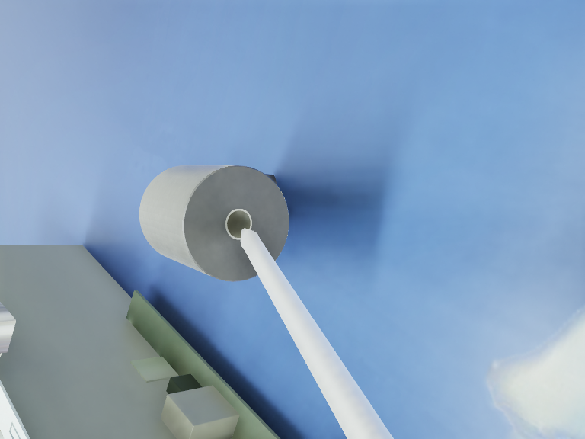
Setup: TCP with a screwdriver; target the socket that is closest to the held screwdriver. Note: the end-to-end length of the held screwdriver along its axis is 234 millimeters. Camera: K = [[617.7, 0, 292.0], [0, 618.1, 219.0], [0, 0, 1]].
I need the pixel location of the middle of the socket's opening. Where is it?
(238, 224)

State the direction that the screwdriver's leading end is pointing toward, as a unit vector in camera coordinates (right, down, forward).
[-0.22, -0.25, 0.94]

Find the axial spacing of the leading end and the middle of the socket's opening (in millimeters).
2.4 mm

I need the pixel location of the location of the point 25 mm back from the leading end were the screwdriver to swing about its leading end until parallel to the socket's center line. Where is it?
(282, 240)

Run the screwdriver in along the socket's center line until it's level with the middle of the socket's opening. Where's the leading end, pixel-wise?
(241, 230)

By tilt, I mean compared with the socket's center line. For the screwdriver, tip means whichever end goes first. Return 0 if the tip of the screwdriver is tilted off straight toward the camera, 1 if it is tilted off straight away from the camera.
1

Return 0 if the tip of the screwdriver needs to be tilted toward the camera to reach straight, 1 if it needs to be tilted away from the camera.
0

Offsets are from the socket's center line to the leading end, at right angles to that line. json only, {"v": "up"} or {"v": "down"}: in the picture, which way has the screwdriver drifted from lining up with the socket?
{"v": "down"}

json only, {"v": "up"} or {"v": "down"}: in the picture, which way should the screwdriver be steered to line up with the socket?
{"v": "up"}

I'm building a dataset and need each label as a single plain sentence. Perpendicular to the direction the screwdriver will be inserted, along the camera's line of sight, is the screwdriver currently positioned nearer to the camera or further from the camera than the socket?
It is positioned further from the camera.

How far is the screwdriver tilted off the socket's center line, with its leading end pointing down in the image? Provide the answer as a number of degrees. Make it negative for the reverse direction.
-13

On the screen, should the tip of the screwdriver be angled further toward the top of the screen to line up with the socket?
No
